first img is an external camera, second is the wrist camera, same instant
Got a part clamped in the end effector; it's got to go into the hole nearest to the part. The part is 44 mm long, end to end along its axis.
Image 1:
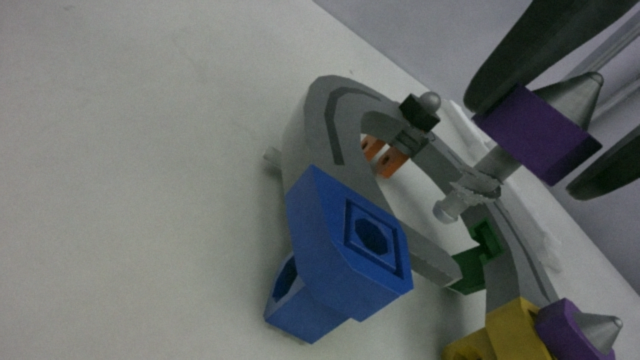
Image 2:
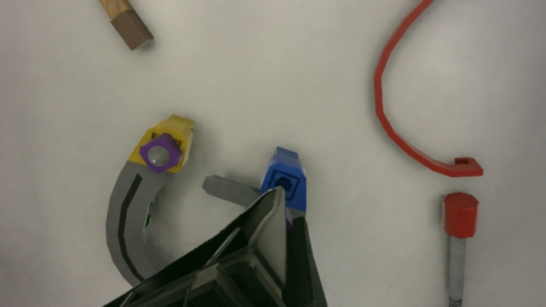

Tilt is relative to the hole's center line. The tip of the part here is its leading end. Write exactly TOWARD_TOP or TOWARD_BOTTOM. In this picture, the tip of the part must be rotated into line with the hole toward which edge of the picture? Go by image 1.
TOWARD_TOP
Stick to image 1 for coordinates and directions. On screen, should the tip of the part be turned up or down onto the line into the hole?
up
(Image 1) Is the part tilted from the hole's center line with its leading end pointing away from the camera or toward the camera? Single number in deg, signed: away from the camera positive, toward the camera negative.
-2
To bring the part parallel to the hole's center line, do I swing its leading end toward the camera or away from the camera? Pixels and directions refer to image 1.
away
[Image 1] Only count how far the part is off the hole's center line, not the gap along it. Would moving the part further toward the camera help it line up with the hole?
Yes
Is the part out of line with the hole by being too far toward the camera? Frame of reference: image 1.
No
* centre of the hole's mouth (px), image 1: (373, 234)
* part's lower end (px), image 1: (439, 217)
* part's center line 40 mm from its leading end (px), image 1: (580, 91)
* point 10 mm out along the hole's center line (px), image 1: (397, 213)
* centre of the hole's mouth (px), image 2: (282, 185)
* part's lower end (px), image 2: (271, 192)
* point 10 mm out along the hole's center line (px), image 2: (282, 192)
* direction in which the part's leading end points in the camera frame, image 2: [0.01, -0.44, 0.90]
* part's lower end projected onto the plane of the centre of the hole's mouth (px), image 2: (271, 181)
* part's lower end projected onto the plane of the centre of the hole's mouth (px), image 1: (396, 250)
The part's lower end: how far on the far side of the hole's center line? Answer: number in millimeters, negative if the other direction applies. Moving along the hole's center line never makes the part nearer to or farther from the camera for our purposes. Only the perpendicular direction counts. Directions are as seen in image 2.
-3.5
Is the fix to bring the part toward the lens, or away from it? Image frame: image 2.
Away from the lens, 3.5 mm.
